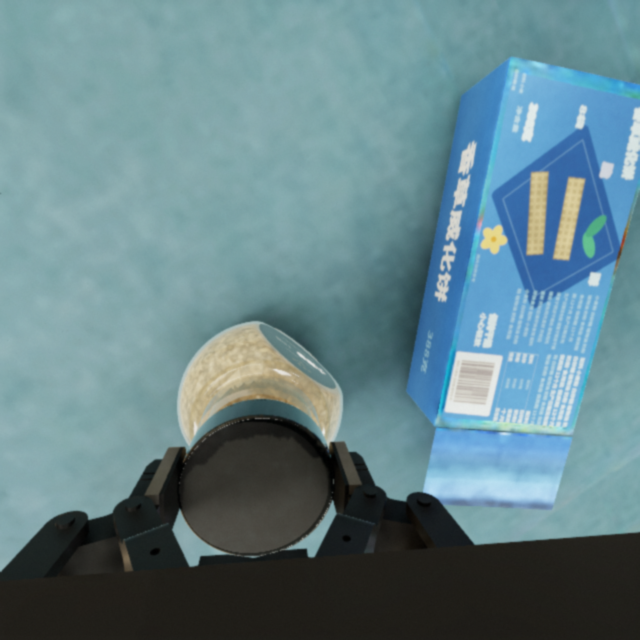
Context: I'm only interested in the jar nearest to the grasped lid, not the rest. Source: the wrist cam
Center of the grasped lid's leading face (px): (259, 464)
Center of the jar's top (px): (259, 448)
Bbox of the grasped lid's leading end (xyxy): [186, 398, 328, 527]
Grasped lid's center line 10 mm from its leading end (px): (258, 477)
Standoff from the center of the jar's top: 4.1 mm
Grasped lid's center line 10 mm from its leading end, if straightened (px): (258, 477)
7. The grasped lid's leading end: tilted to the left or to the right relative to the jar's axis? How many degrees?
1 degree left
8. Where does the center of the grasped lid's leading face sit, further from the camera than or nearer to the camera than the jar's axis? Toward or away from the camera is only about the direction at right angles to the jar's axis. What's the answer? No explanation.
Further
